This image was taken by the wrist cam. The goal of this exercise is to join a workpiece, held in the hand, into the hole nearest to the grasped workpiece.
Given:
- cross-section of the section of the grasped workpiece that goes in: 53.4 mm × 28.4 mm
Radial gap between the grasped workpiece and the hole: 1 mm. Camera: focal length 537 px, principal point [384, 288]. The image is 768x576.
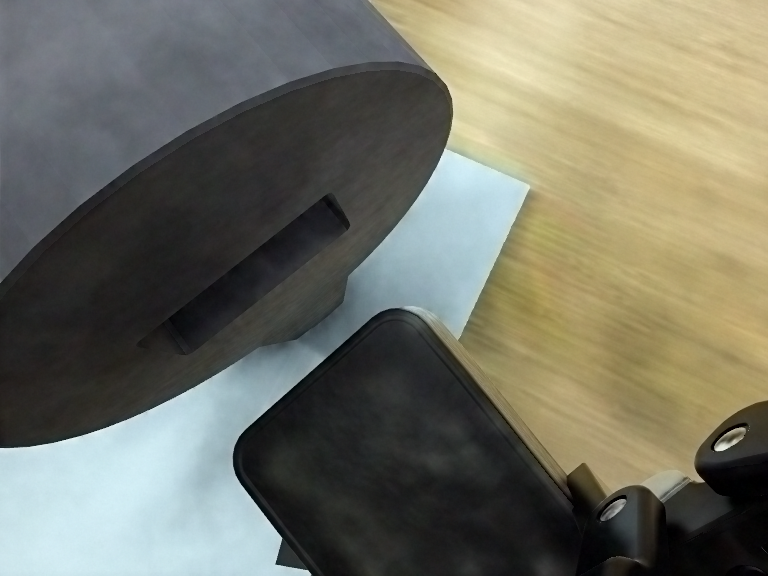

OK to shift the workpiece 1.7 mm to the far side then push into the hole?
No. Turn the workpiece 10 deg clockwise, as seen from its tail end. Then make that move, and guide it straight in.
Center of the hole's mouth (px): [254, 280]
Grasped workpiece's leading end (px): [322, 365]
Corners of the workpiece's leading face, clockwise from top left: [224, 440], [384, 298], [404, 302], [274, 416]
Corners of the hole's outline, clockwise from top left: [129, 348], [334, 188], [351, 227], [189, 355]
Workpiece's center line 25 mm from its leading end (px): [392, 451]
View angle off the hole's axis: 71 deg
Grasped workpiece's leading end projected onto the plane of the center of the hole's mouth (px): [254, 277]
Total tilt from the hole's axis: 1 deg
